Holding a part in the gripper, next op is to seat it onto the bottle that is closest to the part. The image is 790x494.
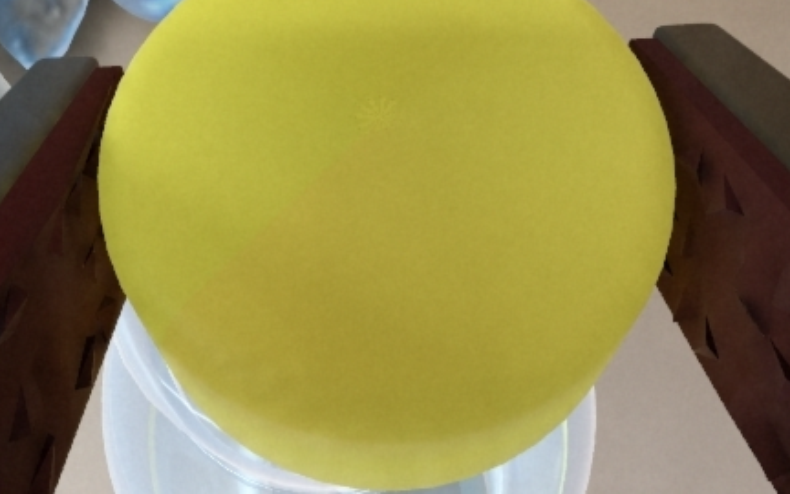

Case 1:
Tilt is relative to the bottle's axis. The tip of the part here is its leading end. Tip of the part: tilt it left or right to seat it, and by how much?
Right by 2°
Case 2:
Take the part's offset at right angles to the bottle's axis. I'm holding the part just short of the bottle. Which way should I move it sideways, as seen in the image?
Left.
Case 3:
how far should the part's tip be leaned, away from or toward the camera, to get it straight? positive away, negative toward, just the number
+3°
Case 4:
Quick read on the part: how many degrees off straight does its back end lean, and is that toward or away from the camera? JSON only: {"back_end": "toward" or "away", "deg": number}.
{"back_end": "away", "deg": 3}
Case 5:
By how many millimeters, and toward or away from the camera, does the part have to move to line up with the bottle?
1.2 mm away from the camera.
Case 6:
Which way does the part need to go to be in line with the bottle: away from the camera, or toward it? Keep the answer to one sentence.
It needs to go away from the camera.
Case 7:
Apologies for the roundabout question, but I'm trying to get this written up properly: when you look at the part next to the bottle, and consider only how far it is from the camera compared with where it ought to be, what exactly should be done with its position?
Move it farther from the camera
